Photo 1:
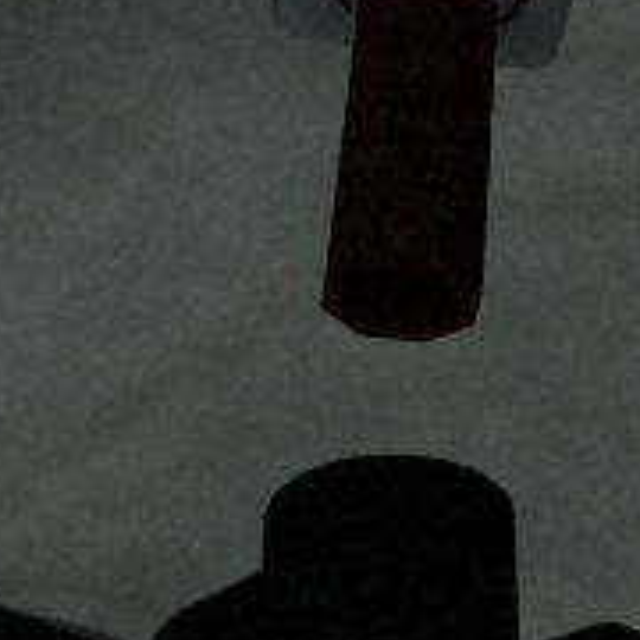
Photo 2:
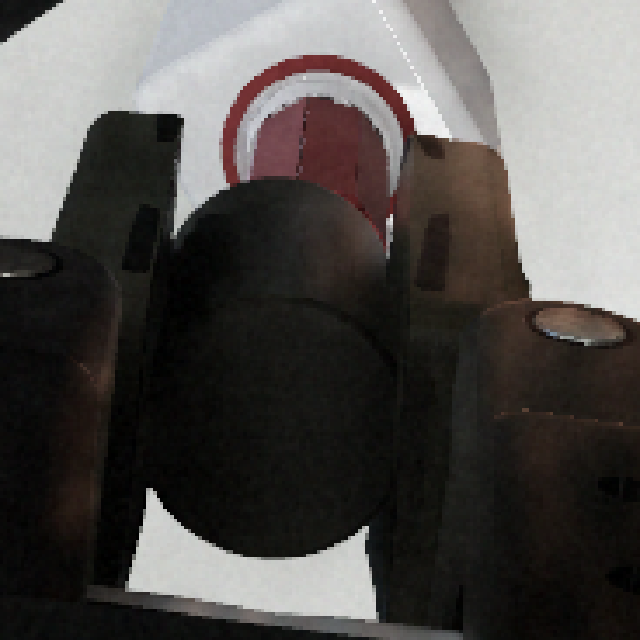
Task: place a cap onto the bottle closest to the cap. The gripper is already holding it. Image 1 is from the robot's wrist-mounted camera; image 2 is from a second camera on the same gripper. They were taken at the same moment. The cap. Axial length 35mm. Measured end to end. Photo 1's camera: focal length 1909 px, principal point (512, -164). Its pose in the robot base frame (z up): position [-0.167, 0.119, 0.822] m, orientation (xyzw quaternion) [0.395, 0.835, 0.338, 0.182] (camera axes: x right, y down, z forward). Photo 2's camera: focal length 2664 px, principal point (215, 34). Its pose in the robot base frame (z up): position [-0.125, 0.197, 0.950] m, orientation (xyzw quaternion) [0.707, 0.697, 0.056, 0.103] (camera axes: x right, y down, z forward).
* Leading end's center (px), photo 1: (390, 515)
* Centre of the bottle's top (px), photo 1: (402, 300)
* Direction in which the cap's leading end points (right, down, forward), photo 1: [-0.04, -0.69, 0.73]
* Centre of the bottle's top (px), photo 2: (309, 256)
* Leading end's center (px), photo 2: (276, 288)
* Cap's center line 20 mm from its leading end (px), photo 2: (274, 363)
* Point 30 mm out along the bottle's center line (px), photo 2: (296, 388)
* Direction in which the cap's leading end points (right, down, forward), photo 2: [0.03, -0.15, 0.99]
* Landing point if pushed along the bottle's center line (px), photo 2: (286, 214)
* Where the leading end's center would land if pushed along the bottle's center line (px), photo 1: (410, 272)
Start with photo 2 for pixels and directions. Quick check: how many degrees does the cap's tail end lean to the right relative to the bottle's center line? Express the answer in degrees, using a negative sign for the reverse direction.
2
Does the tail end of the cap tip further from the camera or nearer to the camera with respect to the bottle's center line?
Nearer
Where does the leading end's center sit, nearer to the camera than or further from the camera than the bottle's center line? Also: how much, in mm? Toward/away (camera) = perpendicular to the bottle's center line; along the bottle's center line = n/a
3.4 mm nearer
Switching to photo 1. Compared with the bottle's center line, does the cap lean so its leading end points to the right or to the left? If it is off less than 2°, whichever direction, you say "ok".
Left
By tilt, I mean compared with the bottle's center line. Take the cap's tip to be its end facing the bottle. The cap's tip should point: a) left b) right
b
